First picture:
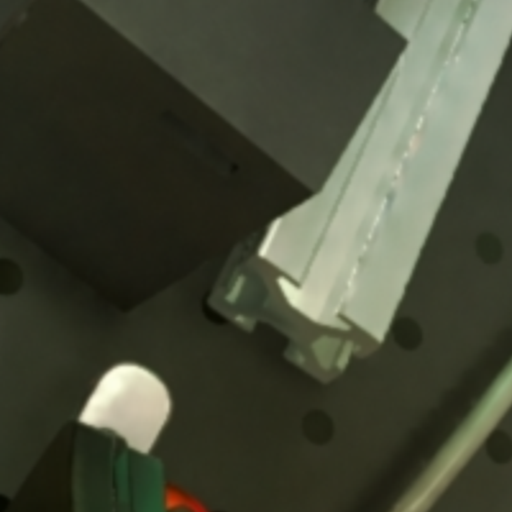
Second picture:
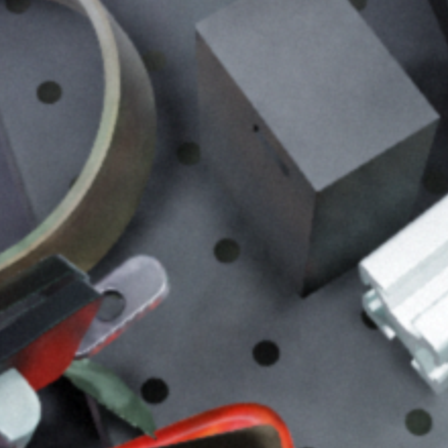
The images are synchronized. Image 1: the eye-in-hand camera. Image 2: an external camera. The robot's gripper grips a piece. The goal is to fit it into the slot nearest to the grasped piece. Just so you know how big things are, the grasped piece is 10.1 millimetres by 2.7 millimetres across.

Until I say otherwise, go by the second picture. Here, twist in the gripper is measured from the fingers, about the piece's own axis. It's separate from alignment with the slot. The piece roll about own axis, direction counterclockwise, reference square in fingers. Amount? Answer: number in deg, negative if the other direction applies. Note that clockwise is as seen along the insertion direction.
+8
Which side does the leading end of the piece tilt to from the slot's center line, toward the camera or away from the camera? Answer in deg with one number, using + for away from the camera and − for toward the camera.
-6
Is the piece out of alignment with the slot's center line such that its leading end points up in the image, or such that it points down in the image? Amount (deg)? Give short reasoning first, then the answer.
Leading end at [162, 266]
10 mm back along its center line: [118, 300]
If it were straight, that would be at [115, 295]
The difference has a component of 6.4 px down in the image
At about 5.54 px/mm, that's 6.4 / 5.54 = 1.2 mm
Its rear end leans asin(1.2 / 10) = 7° that way, so its leading end points up in the image
So: up, 7°
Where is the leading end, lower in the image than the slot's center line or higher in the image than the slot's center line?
lower
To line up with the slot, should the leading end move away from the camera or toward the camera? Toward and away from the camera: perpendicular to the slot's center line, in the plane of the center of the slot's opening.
away
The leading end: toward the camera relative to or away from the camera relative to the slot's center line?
toward
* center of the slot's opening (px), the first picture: [196, 144]
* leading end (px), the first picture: [148, 370]
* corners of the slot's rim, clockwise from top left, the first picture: [152, 120], [167, 108], [240, 167], [224, 178]
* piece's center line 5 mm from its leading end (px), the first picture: [128, 406]
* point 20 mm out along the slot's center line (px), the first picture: [119, 262]
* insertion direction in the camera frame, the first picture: [0.46, -0.76, 0.45]
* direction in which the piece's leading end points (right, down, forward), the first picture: [0.47, -0.83, 0.30]
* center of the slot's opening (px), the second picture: [270, 150]
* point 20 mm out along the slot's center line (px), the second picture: [182, 203]
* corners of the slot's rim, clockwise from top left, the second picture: [253, 122], [288, 169], [287, 178], [253, 132]
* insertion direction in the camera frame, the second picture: [0.83, -0.51, 0.23]
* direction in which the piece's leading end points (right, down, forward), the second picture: [0.78, -0.61, 0.11]
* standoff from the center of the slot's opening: 30.3 mm
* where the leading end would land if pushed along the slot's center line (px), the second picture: [299, 183]
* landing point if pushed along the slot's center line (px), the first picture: [263, 184]
